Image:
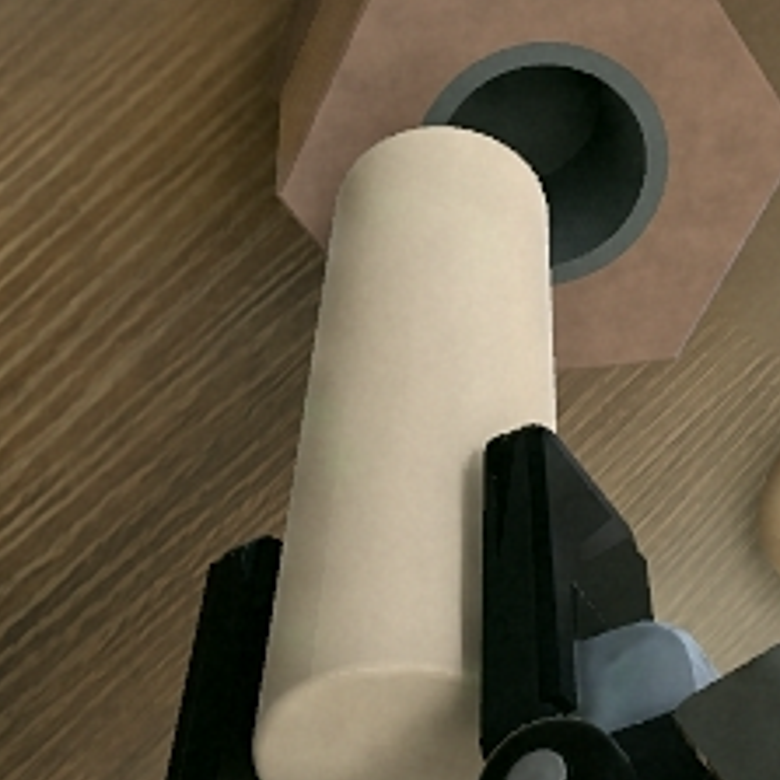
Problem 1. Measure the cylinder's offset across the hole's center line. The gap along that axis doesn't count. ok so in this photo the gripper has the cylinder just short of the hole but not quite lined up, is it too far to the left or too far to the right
too far to the left

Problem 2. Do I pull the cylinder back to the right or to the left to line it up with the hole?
right

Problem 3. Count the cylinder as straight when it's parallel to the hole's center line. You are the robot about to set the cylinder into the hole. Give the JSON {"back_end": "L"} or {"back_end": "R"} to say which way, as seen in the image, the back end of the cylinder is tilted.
{"back_end": "L"}

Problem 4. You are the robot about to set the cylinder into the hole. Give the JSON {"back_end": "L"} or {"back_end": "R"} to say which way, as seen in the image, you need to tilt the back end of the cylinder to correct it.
{"back_end": "R"}

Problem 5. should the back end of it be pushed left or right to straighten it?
right

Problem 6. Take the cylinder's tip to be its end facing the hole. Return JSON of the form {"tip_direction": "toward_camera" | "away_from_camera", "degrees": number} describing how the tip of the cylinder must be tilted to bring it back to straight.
{"tip_direction": "away_from_camera", "degrees": 12}
